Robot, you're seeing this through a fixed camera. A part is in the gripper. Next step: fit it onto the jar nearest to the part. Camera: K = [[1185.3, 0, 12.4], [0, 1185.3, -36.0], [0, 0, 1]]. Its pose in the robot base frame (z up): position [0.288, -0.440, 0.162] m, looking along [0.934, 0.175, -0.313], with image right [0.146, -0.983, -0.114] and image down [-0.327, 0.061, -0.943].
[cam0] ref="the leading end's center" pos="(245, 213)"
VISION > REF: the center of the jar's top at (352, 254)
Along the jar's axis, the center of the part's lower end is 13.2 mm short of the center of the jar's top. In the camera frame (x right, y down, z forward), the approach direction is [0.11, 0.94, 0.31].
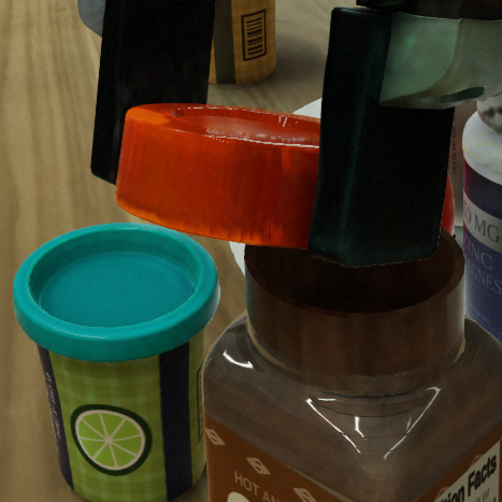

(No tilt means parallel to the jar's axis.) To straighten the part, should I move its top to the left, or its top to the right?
Top to the left
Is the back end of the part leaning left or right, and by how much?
Right, 8°
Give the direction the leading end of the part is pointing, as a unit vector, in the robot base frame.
[-0.32, 0.15, -0.93]
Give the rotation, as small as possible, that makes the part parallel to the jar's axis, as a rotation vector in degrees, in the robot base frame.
[-9, -19, 0]
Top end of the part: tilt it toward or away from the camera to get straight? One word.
toward
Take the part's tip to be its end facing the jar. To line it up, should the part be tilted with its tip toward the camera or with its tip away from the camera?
Tilt it 19° with its tip away from the camera.
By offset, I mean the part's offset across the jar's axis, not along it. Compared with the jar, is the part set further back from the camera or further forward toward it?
Further forward
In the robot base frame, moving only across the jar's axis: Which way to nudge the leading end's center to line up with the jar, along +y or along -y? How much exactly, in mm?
18 mm -y
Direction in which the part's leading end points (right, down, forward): [-0.09, 1.00, 0.02]
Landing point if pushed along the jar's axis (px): (250, 282)
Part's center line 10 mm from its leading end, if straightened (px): (242, 160)
